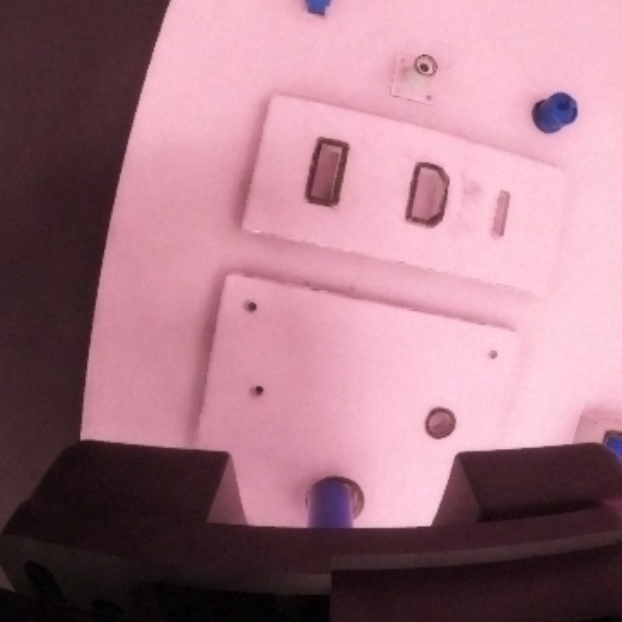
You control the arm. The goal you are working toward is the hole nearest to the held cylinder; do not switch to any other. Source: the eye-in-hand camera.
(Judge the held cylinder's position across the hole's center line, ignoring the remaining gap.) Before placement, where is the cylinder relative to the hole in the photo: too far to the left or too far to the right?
It's too far to the left.
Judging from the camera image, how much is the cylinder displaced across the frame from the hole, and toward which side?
1.9 mm toward the left
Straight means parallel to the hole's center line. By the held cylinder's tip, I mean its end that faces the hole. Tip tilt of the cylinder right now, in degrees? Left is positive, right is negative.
-4°
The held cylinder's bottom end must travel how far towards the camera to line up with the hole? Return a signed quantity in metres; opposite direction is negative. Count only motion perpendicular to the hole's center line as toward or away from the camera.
-0.0035
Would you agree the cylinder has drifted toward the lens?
Yes
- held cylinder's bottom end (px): [329, 497]
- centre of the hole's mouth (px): [335, 501]
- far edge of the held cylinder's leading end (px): [332, 515]
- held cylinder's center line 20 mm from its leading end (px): [329, 525]
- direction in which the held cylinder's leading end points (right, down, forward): [0.01, -0.09, 1.00]
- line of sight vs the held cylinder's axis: 29°
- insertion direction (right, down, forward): [-0.06, -0.06, 1.00]
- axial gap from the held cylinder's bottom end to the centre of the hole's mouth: 0.0023 m
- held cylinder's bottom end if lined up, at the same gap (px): [336, 504]
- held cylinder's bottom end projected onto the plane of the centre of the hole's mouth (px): [328, 495]
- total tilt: 4°
